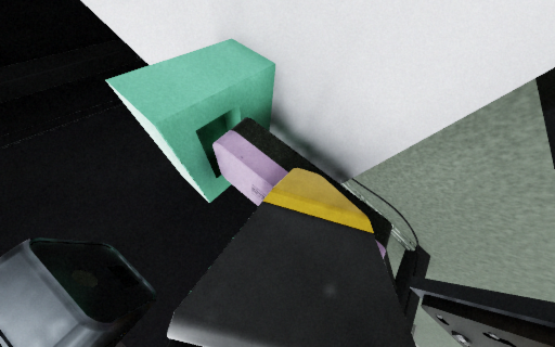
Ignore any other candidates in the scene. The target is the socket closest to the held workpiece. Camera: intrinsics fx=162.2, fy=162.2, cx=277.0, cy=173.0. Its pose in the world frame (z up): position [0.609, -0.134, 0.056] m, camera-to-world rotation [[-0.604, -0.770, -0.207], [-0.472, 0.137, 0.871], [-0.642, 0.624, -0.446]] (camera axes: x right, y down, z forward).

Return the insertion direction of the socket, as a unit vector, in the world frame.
[0.87, 0.49, 0.00]
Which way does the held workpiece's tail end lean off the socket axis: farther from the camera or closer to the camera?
farther
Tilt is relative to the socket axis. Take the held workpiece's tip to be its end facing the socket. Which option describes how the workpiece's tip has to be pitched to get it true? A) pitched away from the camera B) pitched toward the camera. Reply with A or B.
A
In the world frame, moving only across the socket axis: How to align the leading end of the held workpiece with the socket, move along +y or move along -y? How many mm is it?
+y, 0.5 mm
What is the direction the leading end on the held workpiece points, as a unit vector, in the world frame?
[0.91, 0.41, 0.06]
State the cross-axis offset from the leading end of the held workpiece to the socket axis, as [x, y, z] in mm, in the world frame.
[-0.3, 0.5, 1.5]
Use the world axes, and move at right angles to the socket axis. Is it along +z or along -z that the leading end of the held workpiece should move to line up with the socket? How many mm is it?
+z, 1.5 mm
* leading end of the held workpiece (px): [230, 147]
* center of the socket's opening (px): [226, 147]
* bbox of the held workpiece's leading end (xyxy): [211, 118, 243, 169]
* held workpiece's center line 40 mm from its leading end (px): [273, 181]
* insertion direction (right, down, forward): [-0.76, -0.60, 0.25]
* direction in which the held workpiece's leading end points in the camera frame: [-0.78, -0.61, 0.14]
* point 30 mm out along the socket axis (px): [256, 172]
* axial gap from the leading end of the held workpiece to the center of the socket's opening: 2.4 mm
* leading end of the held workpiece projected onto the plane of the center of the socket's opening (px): [227, 145]
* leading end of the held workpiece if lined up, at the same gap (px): [228, 148]
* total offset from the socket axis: 1.6 mm
